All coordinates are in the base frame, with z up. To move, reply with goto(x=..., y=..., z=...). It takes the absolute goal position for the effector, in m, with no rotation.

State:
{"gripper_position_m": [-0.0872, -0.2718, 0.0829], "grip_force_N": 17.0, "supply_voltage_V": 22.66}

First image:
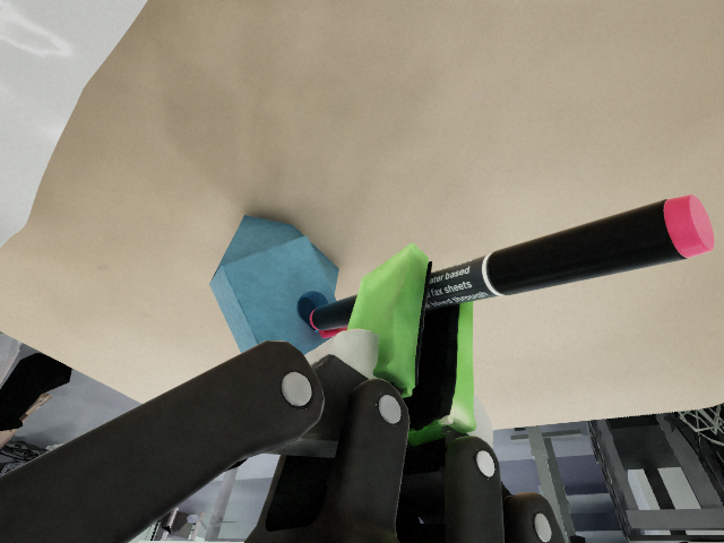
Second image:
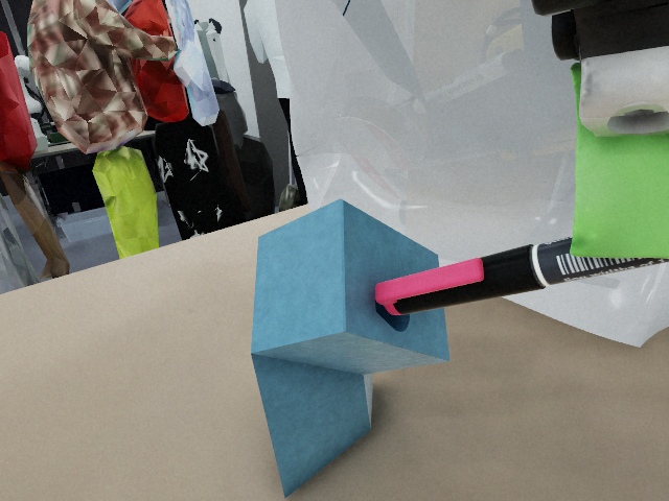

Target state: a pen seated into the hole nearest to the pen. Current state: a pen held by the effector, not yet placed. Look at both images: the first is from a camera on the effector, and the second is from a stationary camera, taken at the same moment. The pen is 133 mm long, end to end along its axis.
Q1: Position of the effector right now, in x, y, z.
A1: [-0.0872, -0.2718, 0.0829]
